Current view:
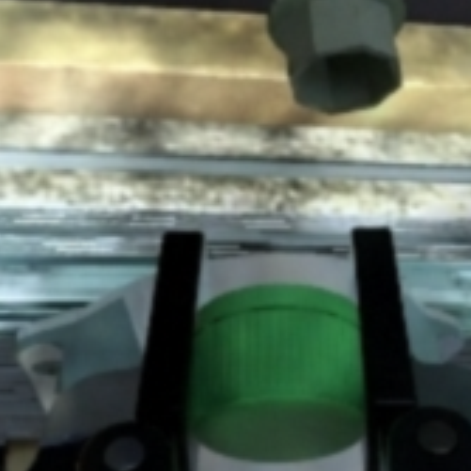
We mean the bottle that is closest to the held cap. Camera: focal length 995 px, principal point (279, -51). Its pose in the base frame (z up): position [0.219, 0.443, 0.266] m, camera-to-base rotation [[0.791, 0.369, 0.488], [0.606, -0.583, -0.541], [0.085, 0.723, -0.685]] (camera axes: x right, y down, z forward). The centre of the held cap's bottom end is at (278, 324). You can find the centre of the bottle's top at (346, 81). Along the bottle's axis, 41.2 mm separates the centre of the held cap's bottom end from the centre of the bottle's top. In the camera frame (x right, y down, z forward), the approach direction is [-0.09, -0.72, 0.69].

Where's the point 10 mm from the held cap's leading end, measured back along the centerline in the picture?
(280, 391)
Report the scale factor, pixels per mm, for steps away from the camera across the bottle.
3.3
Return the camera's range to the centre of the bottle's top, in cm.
17.9 cm
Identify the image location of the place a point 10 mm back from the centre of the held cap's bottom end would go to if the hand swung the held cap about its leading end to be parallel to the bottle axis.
(284, 392)
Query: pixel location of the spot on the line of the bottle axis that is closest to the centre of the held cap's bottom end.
(382, 306)
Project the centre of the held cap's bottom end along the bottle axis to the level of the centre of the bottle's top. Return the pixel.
(259, 99)
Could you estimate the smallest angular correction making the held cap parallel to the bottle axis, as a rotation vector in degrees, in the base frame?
[0, 4, 0]
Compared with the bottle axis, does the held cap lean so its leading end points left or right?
Right
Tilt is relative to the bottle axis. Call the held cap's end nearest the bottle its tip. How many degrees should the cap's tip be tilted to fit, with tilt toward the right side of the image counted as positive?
-3°
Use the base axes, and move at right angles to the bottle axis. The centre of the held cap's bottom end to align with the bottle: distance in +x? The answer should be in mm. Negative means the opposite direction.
10.3
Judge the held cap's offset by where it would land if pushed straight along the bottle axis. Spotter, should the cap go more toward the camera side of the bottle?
Yes
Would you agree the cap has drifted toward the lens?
No
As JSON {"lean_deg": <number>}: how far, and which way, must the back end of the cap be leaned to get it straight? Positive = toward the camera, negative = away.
{"lean_deg": -3}
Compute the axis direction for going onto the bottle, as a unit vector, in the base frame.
[0.00, 0.00, -1.00]
